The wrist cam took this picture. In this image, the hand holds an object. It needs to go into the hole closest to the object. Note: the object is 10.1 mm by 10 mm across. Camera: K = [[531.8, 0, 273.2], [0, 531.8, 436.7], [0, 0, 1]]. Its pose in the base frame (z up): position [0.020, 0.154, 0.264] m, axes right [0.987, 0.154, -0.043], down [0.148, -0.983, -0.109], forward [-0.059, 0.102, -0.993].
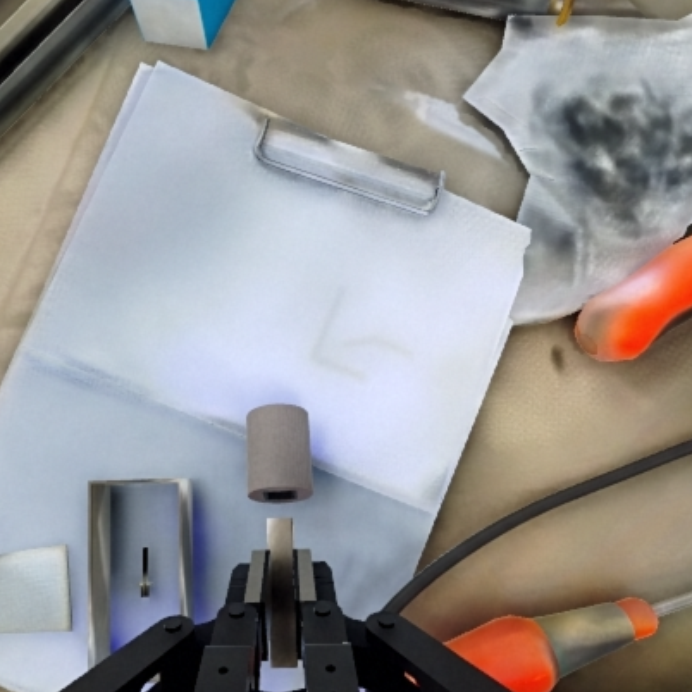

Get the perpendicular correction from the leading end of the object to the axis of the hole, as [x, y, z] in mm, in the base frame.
[0.4, -0.5, -2.2]
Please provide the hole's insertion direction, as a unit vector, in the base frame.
[-0.19, 0.95, -0.26]
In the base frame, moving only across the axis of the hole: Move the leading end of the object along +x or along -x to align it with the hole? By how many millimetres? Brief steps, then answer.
Move right ≈ 0.3 mm, along [0.98, 0.19, -0.03]
Move to the far side ≈ 2.3 mm, along [0.02, -0.26, -0.96]
x: 0.3 × 0.98 + 2.3 × 0.02 = 0.3 mm
Answer: 0.3 mm +x
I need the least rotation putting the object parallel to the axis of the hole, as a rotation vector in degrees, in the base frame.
[-1, 0, 0]
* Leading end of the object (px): (280,520)
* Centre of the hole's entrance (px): (280,495)
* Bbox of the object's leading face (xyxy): [266, 517, 293, 523]
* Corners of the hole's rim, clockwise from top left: (265,492), (293,491), (294,498), (267,499)
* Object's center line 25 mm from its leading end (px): (282,584)
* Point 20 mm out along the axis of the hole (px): (282,543)
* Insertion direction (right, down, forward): [-0.03, -0.93, 0.37]
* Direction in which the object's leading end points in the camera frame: [-0.03, -0.93, 0.36]
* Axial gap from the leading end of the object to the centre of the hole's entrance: 11.0 mm
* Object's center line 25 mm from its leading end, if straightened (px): (282,584)
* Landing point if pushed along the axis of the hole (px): (279,494)
